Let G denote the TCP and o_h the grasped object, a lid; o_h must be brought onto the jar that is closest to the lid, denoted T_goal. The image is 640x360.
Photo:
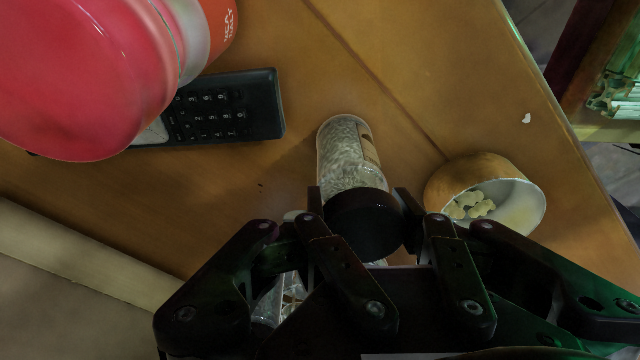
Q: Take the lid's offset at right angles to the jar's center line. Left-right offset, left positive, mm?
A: -2.3 mm
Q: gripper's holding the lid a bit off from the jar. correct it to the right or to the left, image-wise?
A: to the left
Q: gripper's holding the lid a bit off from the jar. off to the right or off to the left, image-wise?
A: to the right
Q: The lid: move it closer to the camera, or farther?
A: Farther
